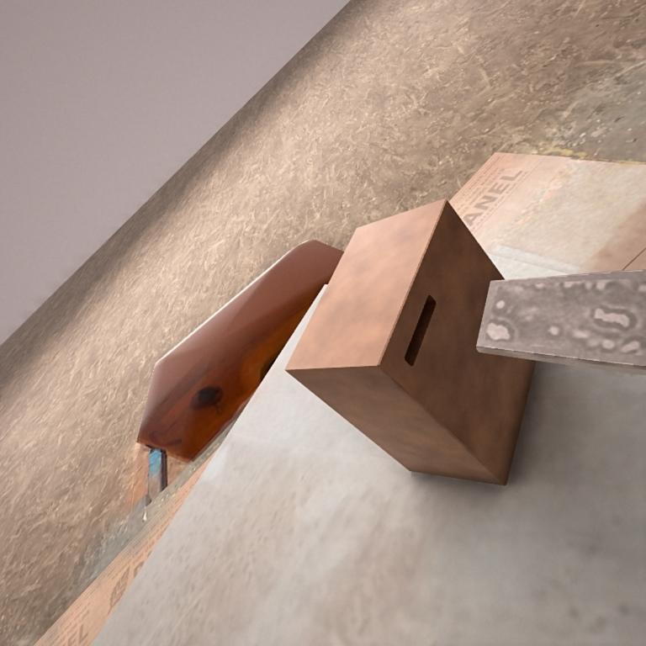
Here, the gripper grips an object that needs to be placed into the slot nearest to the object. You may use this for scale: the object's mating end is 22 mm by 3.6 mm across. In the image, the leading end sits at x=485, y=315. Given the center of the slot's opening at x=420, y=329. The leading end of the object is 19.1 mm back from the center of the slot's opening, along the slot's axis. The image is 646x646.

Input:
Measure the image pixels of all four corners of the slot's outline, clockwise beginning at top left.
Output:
x=428, y=293, x=436, y=302, x=412, y=367, x=403, y=359
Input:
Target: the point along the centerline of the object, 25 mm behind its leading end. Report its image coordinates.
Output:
x=595, y=318
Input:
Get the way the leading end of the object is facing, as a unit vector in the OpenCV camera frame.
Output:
[-0.80, -0.03, 0.61]
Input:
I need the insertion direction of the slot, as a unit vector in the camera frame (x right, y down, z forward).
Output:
[-0.66, 0.10, 0.74]
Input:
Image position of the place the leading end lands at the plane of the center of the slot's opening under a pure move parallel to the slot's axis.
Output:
x=424, y=323
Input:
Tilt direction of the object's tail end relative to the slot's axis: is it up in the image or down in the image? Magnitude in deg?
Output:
Down, 8°
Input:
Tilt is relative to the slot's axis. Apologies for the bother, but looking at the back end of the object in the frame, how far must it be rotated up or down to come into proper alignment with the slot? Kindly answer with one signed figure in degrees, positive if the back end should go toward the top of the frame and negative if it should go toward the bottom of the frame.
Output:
+8°
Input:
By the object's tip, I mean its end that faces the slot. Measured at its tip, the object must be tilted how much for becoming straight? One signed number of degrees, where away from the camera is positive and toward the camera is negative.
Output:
+11°
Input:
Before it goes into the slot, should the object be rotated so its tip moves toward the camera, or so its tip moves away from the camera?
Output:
It should be rotated so its tip moves away from the camera.
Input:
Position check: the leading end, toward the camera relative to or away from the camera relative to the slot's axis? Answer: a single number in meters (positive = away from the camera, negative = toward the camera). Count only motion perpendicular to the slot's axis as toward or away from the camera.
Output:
0.0017
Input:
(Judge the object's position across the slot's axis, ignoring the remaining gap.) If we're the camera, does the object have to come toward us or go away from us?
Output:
toward us
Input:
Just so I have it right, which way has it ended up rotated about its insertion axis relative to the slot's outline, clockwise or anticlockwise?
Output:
Anticlockwise
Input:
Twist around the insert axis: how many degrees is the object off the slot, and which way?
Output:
10°, counterclockwise
